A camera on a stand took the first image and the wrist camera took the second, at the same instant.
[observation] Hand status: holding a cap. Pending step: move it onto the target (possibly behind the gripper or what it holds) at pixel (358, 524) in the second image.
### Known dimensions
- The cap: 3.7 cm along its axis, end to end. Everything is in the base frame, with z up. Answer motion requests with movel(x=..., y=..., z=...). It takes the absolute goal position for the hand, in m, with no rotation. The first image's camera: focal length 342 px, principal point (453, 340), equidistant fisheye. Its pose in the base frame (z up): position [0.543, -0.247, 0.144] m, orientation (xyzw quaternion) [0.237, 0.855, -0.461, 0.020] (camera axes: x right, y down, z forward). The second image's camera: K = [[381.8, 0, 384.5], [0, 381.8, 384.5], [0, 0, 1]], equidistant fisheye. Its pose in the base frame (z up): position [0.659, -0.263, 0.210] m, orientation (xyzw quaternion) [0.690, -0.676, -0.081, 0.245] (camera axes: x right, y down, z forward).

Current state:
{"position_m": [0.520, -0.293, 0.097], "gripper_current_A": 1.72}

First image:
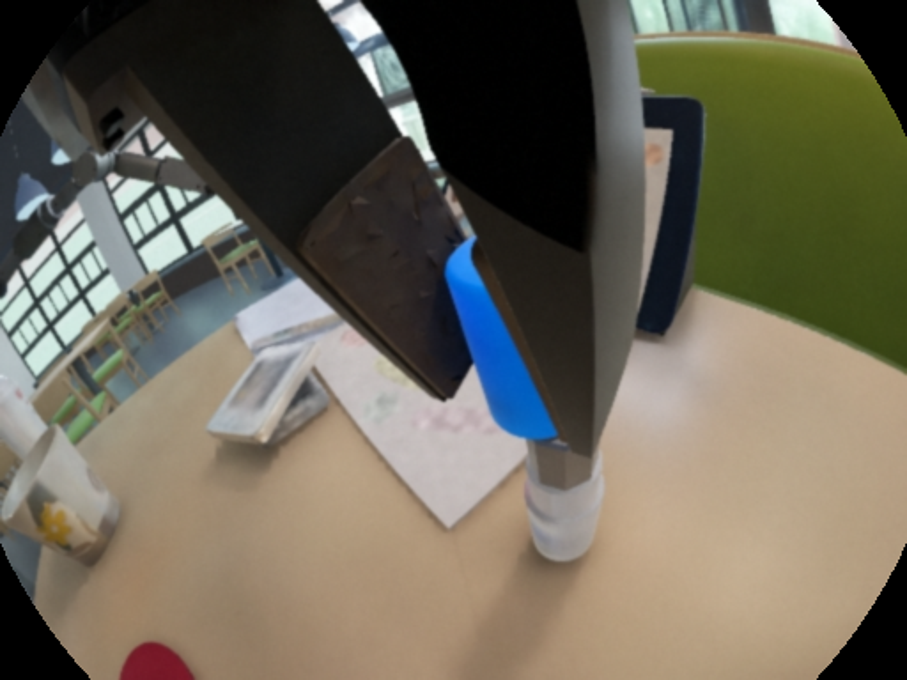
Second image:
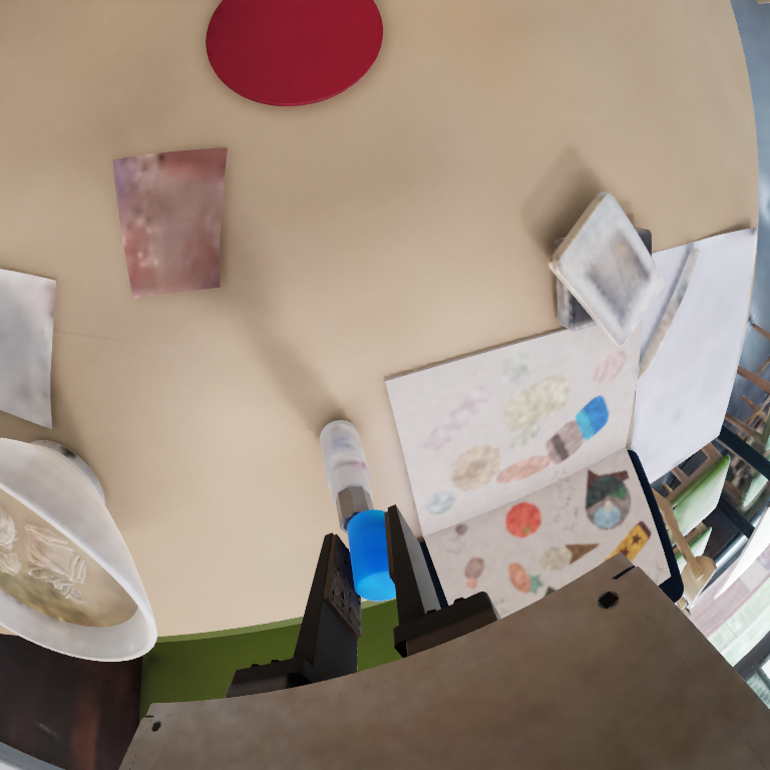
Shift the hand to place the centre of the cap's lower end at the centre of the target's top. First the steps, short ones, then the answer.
Now at [0.520, -0.293, 0.097]
Move by [-0.003, 0.005, -0.005]
x: 0.520 - 0.003 = 0.517
y: -0.293 + 0.005 = -0.288
z: 0.097 - 0.005 = 0.092
Answer: movel(x=0.517, y=-0.288, z=0.092)
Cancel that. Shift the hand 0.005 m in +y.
movel(x=0.520, y=-0.288, z=0.097)
